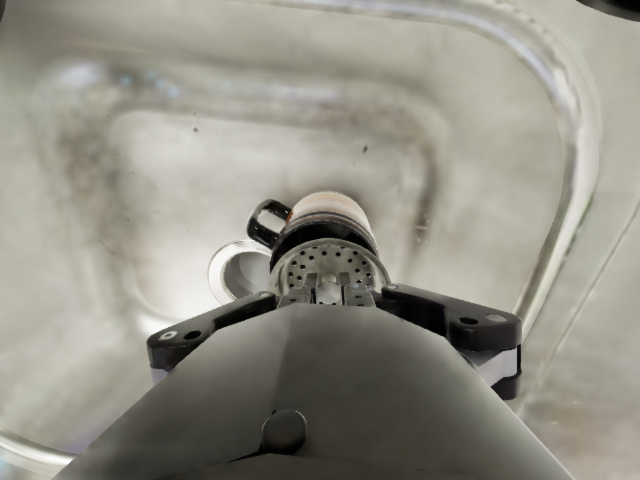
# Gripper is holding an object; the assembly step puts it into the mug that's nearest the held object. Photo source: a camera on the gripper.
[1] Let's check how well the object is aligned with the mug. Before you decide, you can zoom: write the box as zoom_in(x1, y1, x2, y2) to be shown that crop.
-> zoom_in(230, 190, 430, 390)
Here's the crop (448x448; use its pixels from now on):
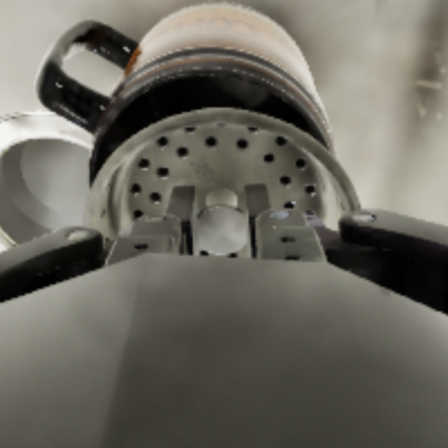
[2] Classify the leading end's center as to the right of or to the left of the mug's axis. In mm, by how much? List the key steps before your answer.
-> Leading end at (222, 200), mug at (211, 190)
Gap along the axis ≈ 6.5 mm
Pushed straight in, it lands at (222, 191)
Its miss has a component of 11.0 px to the right
Scale that way ≈ 2.94 px/mm
Offset = 11.0 / 2.94 = 3.7 mm
Answer: 3.7 mm right
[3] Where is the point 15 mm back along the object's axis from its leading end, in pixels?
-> (221, 227)
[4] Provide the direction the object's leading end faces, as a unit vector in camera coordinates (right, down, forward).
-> [0.05, -0.40, 0.92]
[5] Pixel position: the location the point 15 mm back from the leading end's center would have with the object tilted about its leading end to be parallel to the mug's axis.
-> (221, 225)
